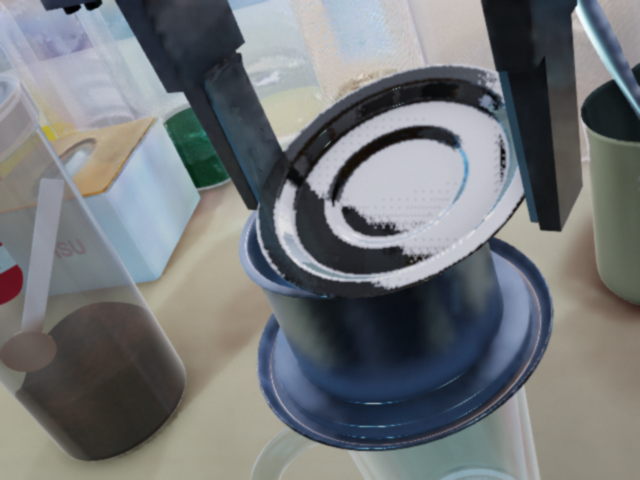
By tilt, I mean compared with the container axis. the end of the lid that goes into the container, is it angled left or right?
right
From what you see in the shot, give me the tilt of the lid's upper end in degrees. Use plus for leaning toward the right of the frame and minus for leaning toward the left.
-9°
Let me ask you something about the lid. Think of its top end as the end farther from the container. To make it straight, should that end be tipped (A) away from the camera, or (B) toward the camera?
A
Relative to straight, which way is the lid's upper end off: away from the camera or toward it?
Its upper end is off toward the camera.
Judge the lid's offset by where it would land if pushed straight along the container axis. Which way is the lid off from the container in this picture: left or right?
right
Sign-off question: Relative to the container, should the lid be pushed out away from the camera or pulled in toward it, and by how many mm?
Out away from the camera, 17 mm
